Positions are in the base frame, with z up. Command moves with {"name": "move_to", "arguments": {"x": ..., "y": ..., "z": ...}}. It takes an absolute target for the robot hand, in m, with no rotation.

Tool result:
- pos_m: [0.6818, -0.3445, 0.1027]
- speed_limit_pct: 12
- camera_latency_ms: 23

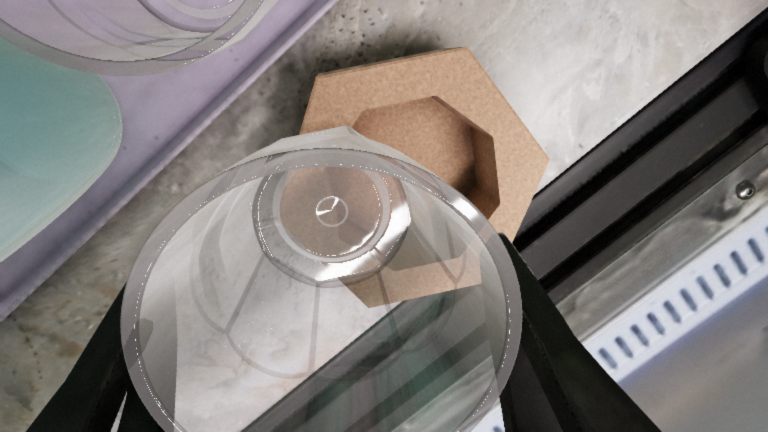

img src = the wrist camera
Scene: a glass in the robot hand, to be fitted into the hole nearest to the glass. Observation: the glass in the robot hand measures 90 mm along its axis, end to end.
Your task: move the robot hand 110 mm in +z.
{"name": "move_to", "arguments": {"x": 0.6818, "y": -0.3445, "z": 0.2127}}
